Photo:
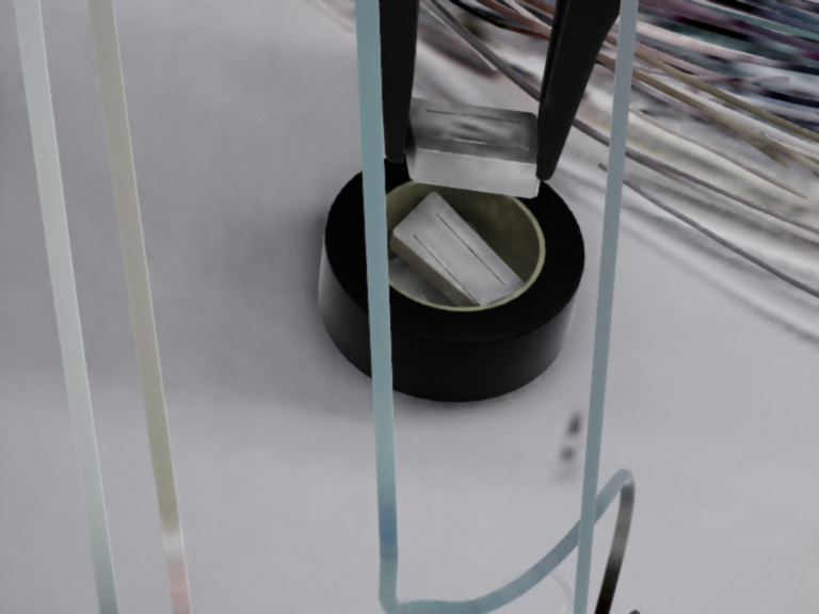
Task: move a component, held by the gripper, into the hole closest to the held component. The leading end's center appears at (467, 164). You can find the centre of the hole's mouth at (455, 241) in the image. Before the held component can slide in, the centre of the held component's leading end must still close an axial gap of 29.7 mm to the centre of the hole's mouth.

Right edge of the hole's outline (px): (540, 255)
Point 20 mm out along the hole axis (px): (466, 178)
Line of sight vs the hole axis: 42 deg
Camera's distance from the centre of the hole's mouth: 46.8 cm
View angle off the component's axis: 58 deg
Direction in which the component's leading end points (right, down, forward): [-0.11, 0.80, 0.59]
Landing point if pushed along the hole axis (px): (451, 258)
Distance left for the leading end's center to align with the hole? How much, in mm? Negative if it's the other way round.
-0.2
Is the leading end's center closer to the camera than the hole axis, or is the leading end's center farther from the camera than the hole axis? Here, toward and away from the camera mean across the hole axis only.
Closer
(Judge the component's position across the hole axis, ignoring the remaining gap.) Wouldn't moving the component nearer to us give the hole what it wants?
No
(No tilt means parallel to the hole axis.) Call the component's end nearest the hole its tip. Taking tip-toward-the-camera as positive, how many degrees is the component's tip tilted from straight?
14 degrees
